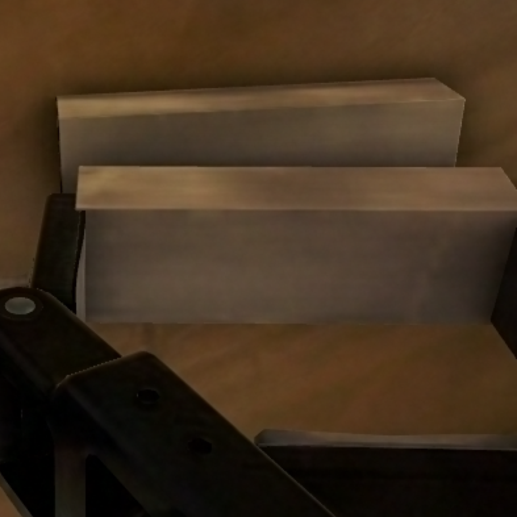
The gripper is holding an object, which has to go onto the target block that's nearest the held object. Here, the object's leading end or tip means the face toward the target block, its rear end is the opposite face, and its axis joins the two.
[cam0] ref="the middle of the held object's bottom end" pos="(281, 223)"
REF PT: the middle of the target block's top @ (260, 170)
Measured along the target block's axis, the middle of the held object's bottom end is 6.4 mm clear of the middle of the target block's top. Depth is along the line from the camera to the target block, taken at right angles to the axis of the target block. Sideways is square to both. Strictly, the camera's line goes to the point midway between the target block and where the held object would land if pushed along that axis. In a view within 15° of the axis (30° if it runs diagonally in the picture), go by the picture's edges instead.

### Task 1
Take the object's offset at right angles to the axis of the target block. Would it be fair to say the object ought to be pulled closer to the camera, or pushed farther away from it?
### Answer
pulled

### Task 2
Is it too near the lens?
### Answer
No

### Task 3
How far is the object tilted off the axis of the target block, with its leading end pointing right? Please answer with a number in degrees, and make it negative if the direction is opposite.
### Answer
9

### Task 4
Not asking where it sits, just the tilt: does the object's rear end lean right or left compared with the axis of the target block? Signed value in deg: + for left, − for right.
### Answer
9

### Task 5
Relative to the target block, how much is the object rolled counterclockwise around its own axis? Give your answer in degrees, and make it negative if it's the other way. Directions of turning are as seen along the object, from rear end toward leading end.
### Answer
-1

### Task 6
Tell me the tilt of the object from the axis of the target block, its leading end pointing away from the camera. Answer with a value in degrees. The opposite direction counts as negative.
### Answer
-5

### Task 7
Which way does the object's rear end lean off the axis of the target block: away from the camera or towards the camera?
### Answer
away
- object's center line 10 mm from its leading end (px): (289, 254)
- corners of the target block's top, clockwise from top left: (55, 116), (468, 96), (448, 221), (61, 241)
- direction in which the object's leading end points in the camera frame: [0.02, -0.56, 0.83]
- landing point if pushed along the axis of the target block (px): (273, 210)
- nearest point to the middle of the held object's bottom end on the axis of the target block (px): (268, 183)
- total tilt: 10 deg
